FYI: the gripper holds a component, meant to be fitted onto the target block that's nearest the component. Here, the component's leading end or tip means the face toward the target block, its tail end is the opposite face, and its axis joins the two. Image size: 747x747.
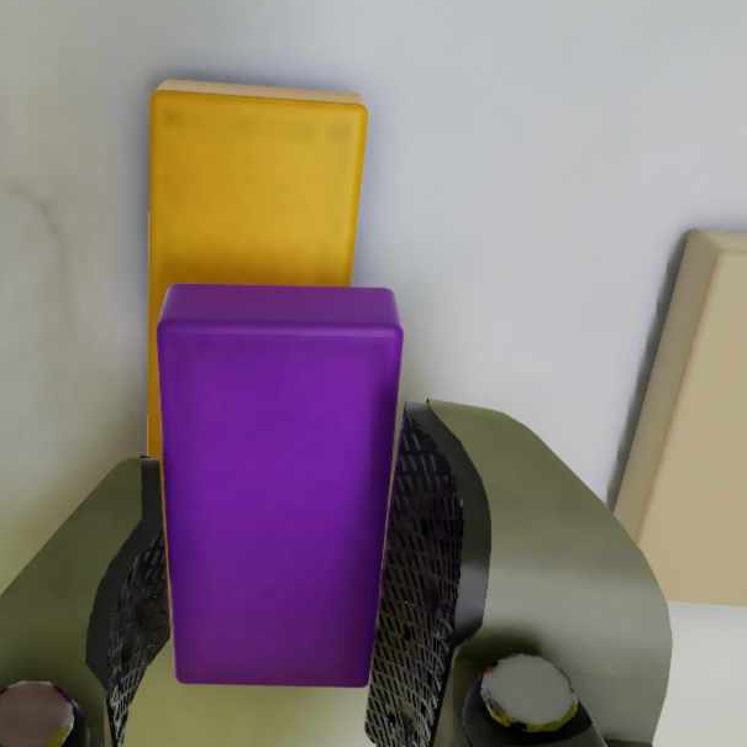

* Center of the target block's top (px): x=242, y=406
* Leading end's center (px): x=277, y=475
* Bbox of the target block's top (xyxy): [144, 87, 372, 646]
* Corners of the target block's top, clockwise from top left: x=145, y=87, x=372, y=104, x=314, y=646, x=144, y=634
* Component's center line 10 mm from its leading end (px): x=275, y=517
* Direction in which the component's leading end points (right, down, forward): [0.02, -0.53, 0.85]
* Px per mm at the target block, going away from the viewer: 5.9
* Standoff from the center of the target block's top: 11.5 mm
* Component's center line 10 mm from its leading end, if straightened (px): x=275, y=512
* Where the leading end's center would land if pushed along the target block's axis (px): x=278, y=439

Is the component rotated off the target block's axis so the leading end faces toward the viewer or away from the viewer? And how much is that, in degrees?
5° toward

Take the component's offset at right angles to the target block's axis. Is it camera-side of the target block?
No.

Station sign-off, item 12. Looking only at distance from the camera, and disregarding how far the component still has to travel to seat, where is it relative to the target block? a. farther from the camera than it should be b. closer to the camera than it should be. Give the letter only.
a

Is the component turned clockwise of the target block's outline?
No.

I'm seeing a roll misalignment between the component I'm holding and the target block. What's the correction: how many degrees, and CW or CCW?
3° CW

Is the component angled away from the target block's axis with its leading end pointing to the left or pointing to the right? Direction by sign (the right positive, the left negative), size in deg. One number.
-1

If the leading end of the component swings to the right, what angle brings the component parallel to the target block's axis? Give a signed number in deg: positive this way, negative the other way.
1
